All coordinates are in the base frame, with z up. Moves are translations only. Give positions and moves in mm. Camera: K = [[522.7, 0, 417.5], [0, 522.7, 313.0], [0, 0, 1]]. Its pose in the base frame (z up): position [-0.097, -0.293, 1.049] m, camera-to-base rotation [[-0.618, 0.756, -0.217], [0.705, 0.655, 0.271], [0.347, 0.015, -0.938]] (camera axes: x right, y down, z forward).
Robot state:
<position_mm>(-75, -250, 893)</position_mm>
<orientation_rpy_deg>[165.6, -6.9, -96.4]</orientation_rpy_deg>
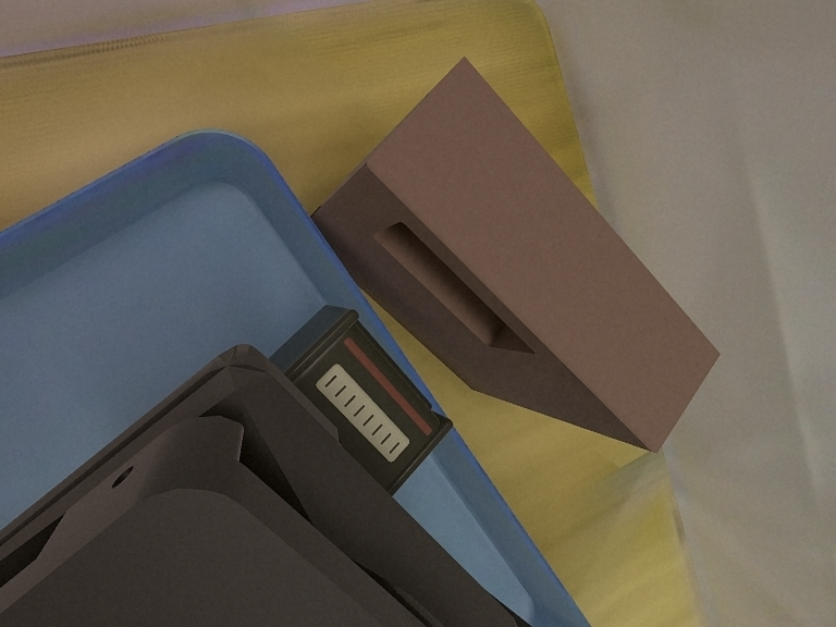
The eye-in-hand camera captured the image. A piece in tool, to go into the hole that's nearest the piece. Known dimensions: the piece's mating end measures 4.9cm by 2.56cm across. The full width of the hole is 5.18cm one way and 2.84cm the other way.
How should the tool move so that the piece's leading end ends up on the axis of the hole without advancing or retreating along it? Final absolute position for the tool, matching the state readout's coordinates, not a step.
(-75, -255, 910)
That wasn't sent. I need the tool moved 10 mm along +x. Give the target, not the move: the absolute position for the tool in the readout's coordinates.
(-65, -250, 893)
